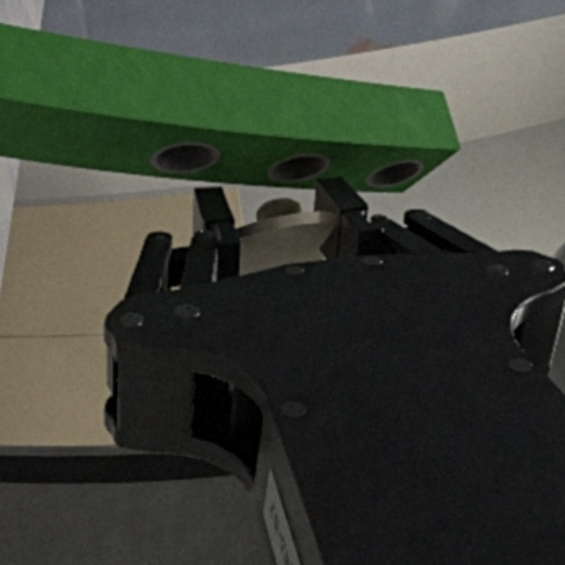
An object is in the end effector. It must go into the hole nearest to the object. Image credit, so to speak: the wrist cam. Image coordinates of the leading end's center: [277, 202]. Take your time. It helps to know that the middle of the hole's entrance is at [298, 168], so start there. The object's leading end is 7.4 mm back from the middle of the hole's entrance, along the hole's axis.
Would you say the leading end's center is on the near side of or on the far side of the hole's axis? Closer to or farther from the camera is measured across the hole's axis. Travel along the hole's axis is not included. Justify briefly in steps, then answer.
Leading end at [277, 202], hole at [298, 168]
Gap along the axis ≈ 7.4 mm
Pushed straight in, it lands at [273, 178]
Its miss has a component of 4.4 px to the far side
Scale that way ≈ 1.44 px/mm
Offset = 4.4 / 1.44 = 3.1 mm
=> far side

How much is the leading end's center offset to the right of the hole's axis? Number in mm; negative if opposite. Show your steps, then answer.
Leading end at [277, 202], hole at [298, 168]
Gap along the axis ≈ 7.4 mm
Pushed straight in, it lands at [273, 178]
Its miss has a component of 26.4 px left
Scale that way ≈ 3.66 px/mm
Offset = 26.4 / 3.66 = 7.2 mm
=> -7.2

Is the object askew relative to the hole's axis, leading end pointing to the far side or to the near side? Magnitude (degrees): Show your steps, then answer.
Leading end at [277, 202]
10 mm back along its center line: [282, 235]
If it were straight, that would be at [282, 235]
The difference has a component of 0.0 px to the far side
At about 1.21 px/mm, that's 0.0 / 1.21 = 0.0 mm
Its rear end leans asin(0.0 / 10) = 0° that way
=> 0°

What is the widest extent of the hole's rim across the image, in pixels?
56

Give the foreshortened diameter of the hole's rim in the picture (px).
22

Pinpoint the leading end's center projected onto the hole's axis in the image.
[302, 192]
